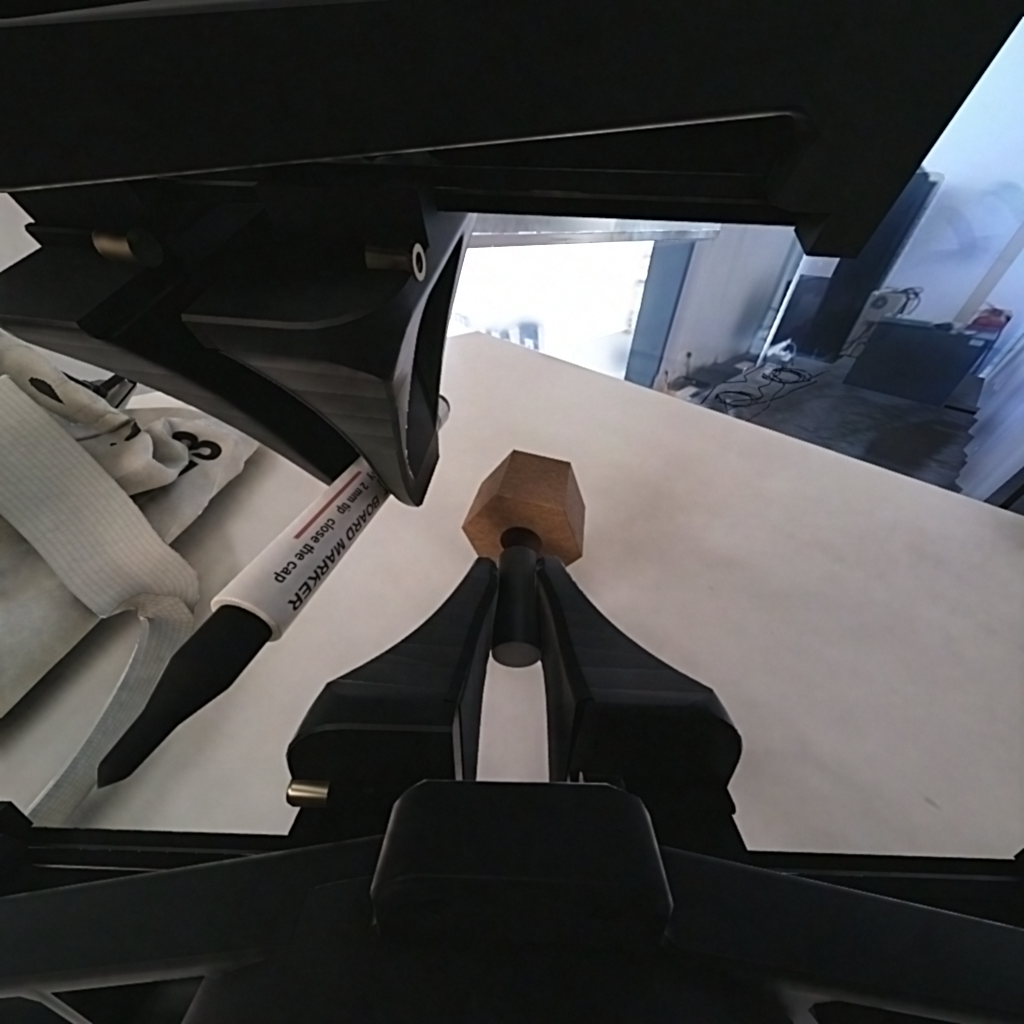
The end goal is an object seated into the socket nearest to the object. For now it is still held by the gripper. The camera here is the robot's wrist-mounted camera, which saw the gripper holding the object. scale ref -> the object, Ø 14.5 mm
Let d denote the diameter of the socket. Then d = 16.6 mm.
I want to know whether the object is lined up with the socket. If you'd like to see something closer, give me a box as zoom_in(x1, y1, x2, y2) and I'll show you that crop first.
zoom_in(410, 470, 620, 680)
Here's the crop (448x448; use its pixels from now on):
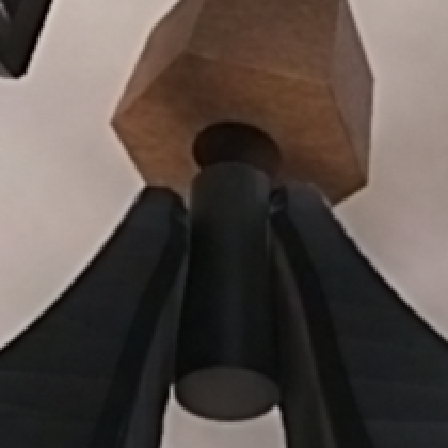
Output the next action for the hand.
Swing the object's rear end 9 deg to the left, pivoting on its leading end. Shift the object 5.7 mm away from the viewer. Then slide it straight in.
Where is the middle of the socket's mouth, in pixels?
(236, 156)
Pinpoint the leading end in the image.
(231, 193)
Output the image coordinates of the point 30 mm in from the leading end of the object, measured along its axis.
(227, 358)
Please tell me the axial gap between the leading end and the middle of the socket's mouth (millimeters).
14.3 mm
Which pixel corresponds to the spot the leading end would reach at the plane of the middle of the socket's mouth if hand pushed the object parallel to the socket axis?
(245, 134)
